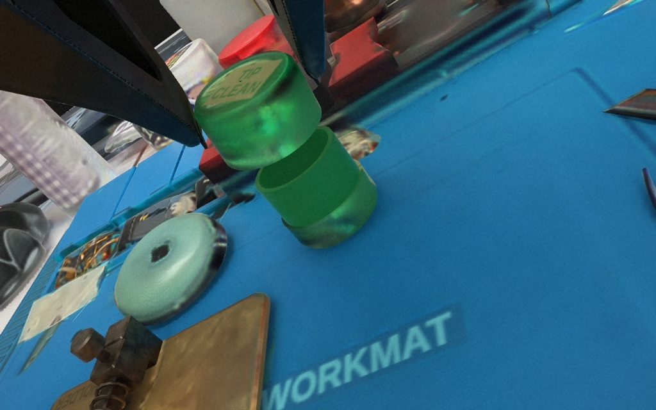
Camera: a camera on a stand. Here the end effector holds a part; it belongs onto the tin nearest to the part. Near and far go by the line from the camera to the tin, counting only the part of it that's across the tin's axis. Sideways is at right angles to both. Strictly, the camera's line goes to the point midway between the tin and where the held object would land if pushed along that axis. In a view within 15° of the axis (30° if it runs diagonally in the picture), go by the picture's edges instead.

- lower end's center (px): (271, 132)
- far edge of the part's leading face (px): (257, 113)
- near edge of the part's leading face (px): (288, 154)
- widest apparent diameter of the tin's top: 95 px
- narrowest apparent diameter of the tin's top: 37 px
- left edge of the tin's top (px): (255, 188)
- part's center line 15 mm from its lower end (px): (244, 87)
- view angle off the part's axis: 62°
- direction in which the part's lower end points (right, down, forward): [0.41, 0.69, 0.60]
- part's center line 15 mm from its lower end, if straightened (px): (236, 89)
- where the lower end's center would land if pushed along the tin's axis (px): (290, 155)
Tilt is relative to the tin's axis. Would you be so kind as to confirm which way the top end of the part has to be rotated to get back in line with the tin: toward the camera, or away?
Away
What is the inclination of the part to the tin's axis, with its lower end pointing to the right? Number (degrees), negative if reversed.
-7
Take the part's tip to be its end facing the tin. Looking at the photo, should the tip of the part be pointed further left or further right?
It should be pointed further right.
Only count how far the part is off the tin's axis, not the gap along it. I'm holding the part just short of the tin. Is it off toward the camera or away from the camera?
It's off away from the camera.
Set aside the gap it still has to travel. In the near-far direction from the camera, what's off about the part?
It's too far from the camera.
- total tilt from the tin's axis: 11°
